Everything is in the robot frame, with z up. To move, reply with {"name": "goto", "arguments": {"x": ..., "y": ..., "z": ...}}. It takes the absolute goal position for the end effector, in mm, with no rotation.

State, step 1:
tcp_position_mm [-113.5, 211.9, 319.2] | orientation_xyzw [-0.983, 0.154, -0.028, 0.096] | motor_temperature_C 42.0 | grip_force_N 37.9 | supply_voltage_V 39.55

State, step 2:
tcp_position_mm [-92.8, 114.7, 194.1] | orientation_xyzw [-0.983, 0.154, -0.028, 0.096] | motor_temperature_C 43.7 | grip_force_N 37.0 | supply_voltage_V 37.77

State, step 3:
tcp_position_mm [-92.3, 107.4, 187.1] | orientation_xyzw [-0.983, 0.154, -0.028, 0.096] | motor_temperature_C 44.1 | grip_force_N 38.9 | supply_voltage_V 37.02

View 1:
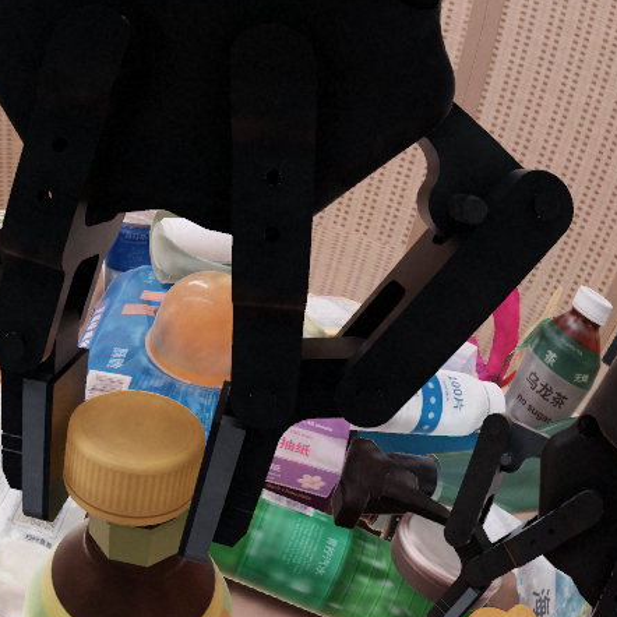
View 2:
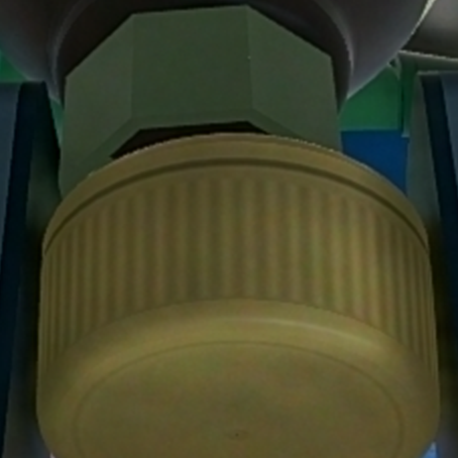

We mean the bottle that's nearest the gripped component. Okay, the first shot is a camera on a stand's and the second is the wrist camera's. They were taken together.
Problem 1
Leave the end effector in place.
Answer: {"name": "goto", "arguments": {"x": -92.3, "y": 107.4, "z": 187.1}}
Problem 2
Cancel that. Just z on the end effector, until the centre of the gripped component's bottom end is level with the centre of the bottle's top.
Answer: {"name": "goto", "arguments": {"x": -92.3, "y": 107.4, "z": 180.1}}
